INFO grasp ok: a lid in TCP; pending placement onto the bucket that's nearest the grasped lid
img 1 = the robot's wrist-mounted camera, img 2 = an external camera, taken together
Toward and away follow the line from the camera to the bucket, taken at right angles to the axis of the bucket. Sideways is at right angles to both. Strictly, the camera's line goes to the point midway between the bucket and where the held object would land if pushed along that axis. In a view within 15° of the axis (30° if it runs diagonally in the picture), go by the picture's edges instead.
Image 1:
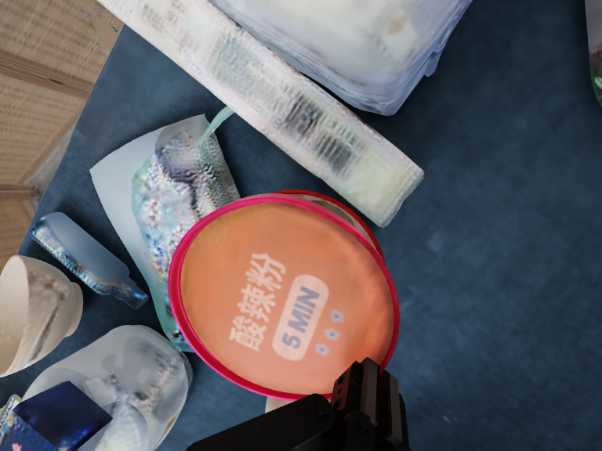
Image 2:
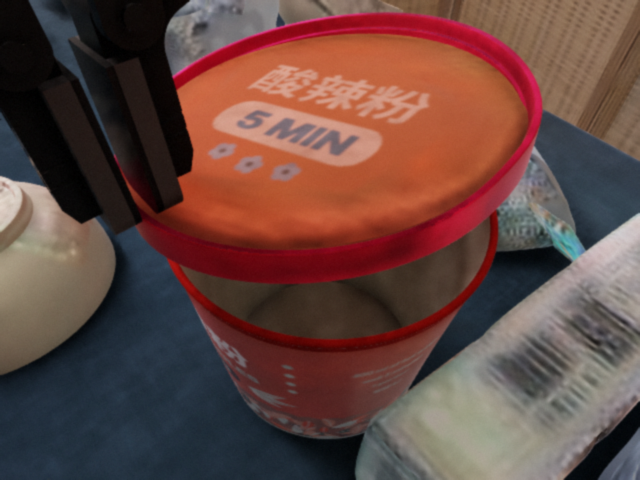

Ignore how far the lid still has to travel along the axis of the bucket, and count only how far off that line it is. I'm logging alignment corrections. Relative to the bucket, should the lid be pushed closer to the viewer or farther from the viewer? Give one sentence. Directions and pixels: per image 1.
It should be pushed closer to the viewer.

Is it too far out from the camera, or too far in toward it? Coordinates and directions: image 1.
Too far out from the camera, 4.8 mm.

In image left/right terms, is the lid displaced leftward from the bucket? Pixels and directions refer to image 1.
Yes

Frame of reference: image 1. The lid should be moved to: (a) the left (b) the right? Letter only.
b

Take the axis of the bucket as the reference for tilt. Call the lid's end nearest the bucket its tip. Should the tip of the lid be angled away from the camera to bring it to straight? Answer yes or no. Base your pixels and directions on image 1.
yes
